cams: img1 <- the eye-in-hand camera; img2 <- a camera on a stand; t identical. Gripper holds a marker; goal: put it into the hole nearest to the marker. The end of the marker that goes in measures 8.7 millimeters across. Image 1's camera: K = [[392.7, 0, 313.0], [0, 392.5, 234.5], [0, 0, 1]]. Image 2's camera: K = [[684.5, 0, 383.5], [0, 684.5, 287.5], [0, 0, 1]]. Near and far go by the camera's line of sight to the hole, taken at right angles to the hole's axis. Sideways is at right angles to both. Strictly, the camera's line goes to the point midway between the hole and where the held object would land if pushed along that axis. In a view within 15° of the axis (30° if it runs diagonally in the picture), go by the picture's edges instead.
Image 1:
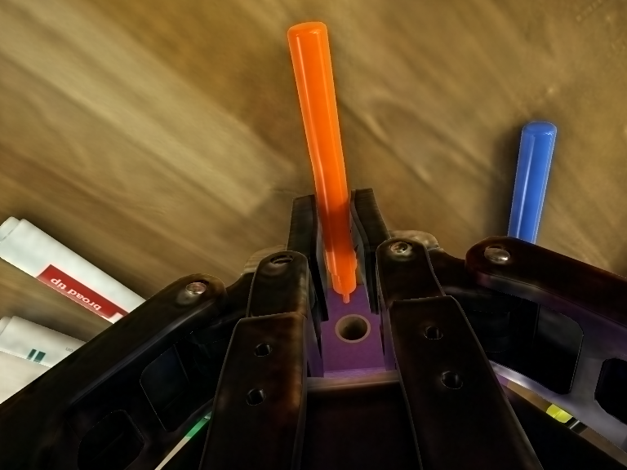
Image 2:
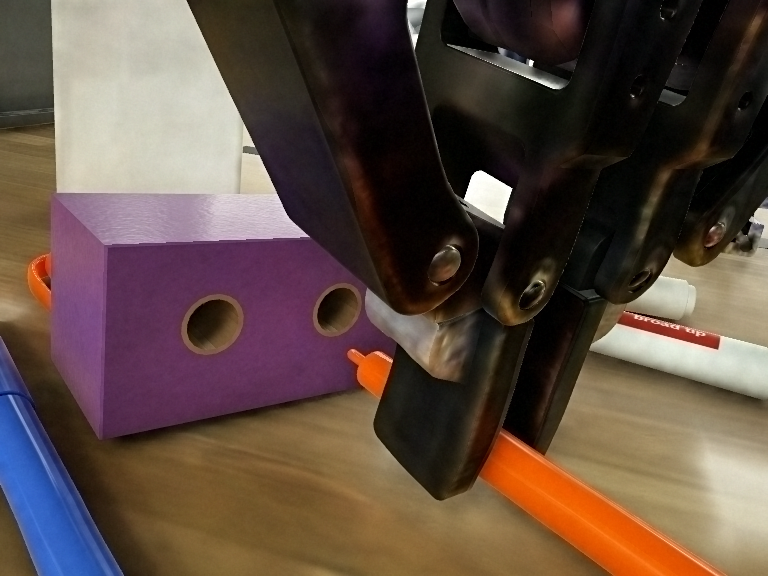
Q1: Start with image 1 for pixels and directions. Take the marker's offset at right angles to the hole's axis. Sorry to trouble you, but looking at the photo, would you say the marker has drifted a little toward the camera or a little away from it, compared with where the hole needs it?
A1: away
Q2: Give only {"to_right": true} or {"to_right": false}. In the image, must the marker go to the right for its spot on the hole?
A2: {"to_right": true}
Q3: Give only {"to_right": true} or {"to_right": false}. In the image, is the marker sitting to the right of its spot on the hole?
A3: {"to_right": false}
